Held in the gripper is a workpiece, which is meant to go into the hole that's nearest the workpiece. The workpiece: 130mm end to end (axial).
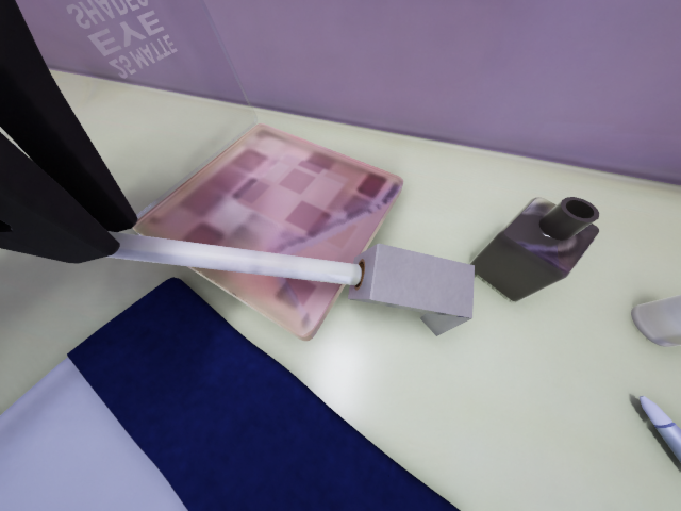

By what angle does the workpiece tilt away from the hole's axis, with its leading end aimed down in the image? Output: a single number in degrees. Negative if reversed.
-4.2
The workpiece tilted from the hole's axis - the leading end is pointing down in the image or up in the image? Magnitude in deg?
up, 4.2 deg
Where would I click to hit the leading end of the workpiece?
(359, 275)
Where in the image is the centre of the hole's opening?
(359, 274)
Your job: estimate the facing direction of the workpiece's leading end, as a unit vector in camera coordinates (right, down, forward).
[0.97, 0.13, 0.19]
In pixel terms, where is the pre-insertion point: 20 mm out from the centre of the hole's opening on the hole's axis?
(303, 263)
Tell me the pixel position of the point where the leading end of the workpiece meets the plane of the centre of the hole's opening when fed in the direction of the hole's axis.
(360, 275)
